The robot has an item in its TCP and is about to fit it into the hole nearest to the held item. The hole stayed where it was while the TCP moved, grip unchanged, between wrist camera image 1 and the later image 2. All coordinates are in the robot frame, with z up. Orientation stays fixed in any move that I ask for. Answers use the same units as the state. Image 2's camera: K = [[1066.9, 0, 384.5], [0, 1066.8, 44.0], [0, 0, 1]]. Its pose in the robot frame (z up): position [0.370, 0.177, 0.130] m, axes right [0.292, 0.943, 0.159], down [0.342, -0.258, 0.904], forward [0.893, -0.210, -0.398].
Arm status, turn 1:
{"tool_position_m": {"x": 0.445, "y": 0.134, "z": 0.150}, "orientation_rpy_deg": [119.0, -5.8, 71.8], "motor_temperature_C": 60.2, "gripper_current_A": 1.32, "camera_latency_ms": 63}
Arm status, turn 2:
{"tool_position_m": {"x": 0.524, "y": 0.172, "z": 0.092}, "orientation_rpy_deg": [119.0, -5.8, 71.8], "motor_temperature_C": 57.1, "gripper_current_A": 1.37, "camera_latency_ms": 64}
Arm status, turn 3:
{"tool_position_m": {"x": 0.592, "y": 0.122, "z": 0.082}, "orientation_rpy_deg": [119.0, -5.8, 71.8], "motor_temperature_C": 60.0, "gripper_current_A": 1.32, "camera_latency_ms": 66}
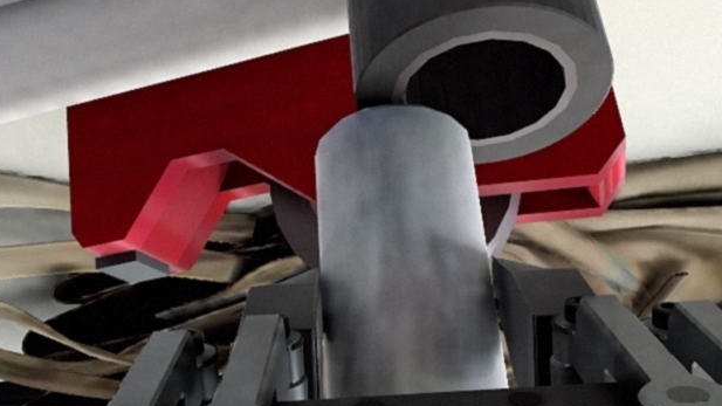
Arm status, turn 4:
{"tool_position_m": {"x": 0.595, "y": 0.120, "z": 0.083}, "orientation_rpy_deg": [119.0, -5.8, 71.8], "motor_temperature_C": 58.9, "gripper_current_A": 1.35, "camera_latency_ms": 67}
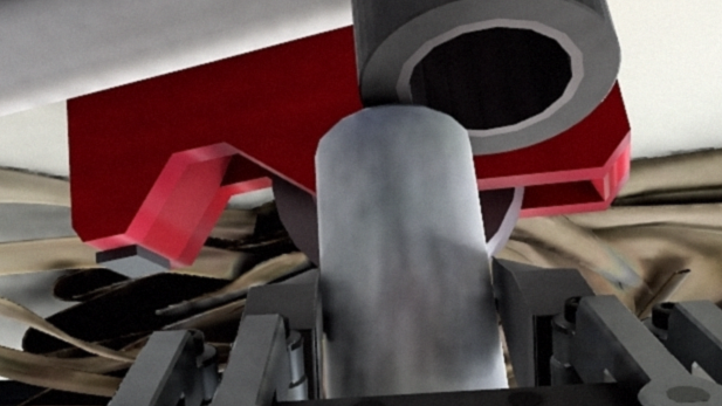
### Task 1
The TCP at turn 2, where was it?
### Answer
{"x": 0.524, "y": 0.172, "z": 0.092}

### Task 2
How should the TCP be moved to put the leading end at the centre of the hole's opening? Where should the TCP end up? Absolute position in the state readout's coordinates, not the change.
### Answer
{"x": 0.587, "y": 0.146, "z": 0.077}
